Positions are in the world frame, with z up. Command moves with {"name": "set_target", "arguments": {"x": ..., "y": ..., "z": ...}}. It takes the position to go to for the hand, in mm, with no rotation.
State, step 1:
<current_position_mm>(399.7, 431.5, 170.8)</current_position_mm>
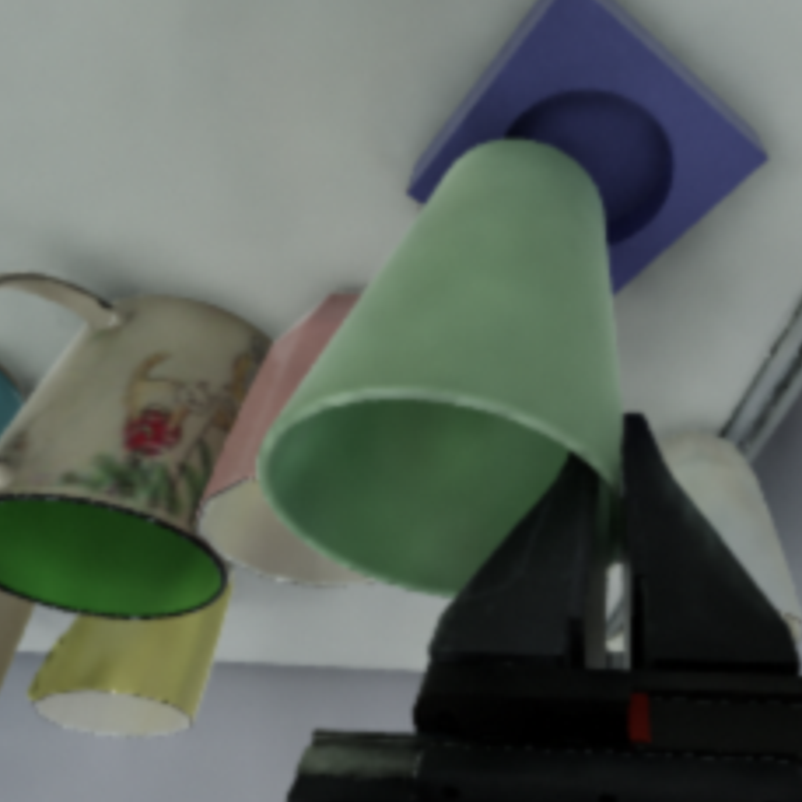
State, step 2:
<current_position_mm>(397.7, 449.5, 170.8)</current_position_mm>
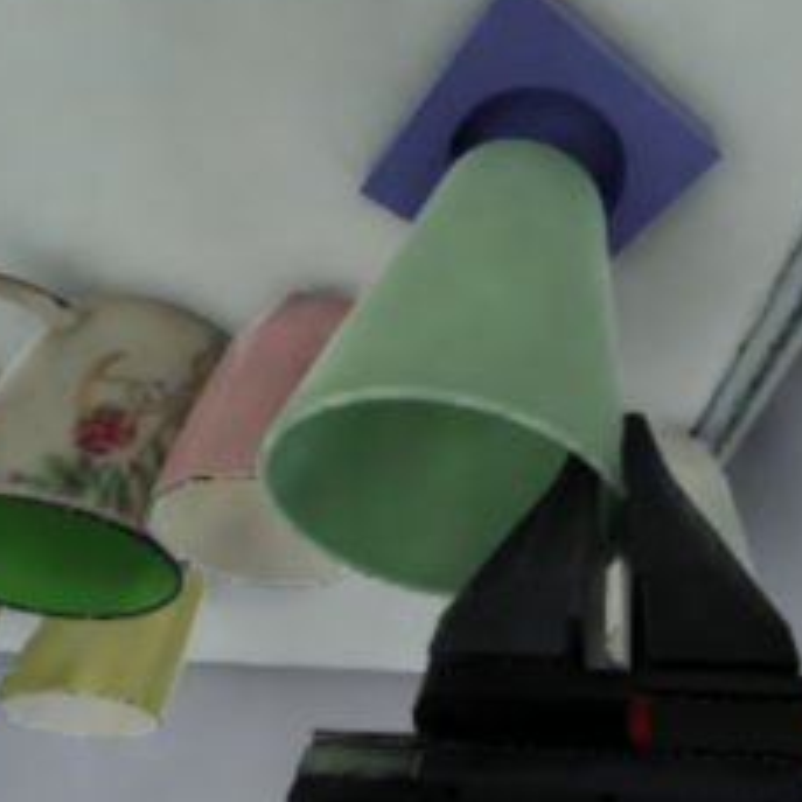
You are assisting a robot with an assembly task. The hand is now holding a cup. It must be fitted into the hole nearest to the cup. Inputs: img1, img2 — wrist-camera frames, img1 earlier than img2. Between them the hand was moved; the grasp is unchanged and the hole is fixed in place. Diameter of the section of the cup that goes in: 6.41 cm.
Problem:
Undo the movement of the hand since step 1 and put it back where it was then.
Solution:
{"name": "set_target", "arguments": {"x": 399.7, "y": 431.5, "z": 170.8}}
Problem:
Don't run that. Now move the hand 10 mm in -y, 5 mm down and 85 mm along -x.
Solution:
{"name": "set_target", "arguments": {"x": 312.7, "y": 439.5, "z": 165.8}}
